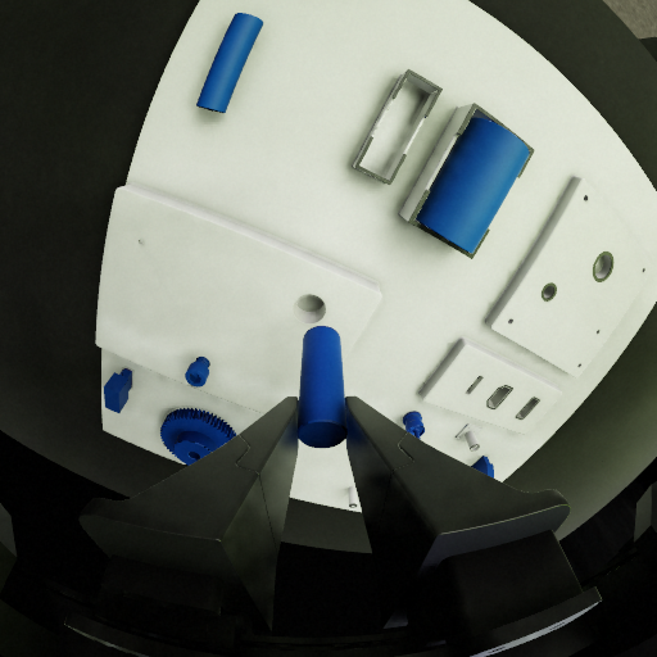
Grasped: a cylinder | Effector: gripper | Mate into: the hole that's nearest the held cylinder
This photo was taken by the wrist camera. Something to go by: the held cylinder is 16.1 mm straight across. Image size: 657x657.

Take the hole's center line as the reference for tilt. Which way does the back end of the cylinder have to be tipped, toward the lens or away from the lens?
Toward the lens
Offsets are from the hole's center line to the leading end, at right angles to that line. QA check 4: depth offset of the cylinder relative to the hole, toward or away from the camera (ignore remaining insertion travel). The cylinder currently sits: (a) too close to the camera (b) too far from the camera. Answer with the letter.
a
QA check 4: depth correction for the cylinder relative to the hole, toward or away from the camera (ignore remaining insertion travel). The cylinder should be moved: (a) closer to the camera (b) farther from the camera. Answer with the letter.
b
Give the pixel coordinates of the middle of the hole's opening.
[309, 309]
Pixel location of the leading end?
[321, 340]
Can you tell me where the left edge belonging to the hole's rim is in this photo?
[292, 308]
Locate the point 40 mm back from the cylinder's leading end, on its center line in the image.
[322, 413]
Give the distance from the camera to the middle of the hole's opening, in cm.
17.0 cm
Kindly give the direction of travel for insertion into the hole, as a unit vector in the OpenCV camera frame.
[-0.02, -0.50, 0.87]
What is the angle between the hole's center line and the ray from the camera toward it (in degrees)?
27°
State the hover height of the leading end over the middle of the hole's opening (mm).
32.3 mm
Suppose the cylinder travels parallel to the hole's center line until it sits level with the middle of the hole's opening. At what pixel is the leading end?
[321, 306]
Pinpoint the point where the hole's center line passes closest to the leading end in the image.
[306, 343]
